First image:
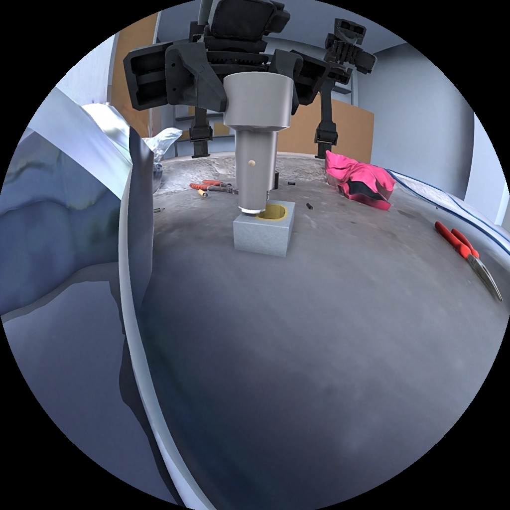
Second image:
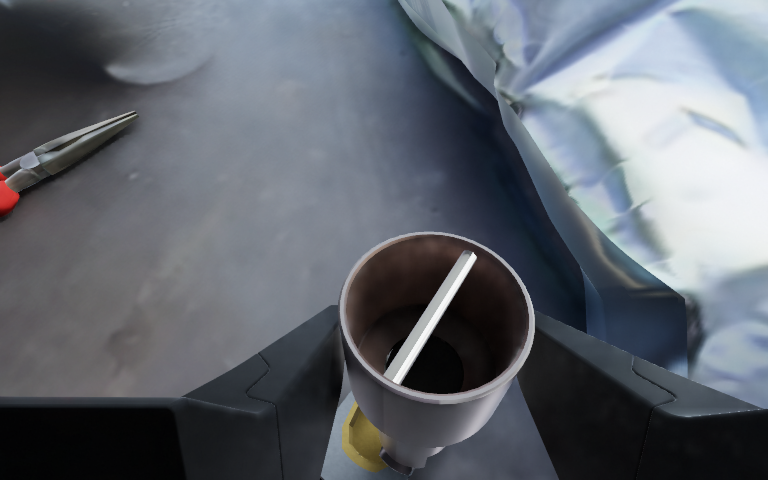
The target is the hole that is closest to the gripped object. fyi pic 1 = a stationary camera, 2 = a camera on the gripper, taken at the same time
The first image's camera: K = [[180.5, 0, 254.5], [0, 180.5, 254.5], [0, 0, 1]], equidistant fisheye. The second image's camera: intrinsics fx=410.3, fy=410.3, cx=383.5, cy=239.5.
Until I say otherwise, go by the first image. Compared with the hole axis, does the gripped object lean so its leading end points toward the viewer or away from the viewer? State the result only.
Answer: away
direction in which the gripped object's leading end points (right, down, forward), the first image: [-0.03, 0.72, 0.69]
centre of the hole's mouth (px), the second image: [384, 415]
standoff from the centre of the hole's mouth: 5 mm
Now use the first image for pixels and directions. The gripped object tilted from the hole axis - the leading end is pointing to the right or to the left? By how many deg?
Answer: left, 2.0 degrees
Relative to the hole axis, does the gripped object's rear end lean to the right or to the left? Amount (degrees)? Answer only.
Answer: right, 2.0 degrees
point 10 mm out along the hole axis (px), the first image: [271, 199]
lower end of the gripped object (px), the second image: [413, 428]
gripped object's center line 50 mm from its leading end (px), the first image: [256, 140]
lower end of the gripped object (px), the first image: [254, 204]
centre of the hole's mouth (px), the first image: [270, 211]
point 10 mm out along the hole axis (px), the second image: [382, 412]
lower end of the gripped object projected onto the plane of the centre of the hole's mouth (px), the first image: [254, 210]
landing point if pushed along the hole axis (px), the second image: [413, 430]
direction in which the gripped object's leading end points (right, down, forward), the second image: [0.01, 0.64, 0.77]
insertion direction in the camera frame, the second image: [0.05, 0.50, 0.86]
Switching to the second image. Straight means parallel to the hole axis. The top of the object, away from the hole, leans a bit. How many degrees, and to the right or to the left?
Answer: 2.3° to the right
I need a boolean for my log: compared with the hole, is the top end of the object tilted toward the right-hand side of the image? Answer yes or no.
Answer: yes
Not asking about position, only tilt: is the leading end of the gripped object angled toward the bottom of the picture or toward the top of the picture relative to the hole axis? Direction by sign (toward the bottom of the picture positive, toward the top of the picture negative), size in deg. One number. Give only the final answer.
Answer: 10.0
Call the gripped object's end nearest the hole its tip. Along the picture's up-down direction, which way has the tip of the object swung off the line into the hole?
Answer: Downward
